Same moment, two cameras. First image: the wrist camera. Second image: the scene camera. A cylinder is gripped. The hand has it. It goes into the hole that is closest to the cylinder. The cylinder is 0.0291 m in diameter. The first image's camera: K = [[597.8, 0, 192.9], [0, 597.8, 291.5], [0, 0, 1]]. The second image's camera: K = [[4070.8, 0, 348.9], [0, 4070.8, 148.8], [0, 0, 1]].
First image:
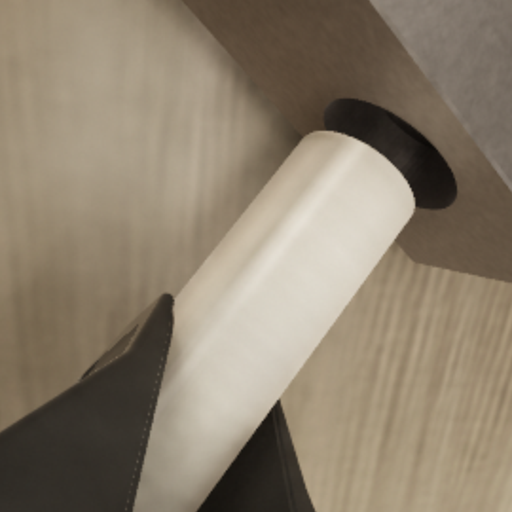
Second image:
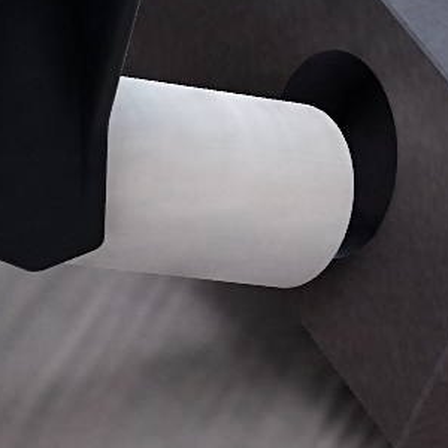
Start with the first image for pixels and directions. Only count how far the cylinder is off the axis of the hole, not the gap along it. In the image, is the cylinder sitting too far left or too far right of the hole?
Left
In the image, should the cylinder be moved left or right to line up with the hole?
Right
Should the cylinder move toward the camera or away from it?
toward
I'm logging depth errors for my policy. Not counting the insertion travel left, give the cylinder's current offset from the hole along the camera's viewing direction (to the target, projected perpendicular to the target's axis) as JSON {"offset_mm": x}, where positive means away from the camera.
{"offset_mm": 7.2}
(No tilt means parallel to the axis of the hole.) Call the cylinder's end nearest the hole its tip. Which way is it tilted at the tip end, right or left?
left
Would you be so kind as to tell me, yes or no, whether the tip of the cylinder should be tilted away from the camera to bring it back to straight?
No
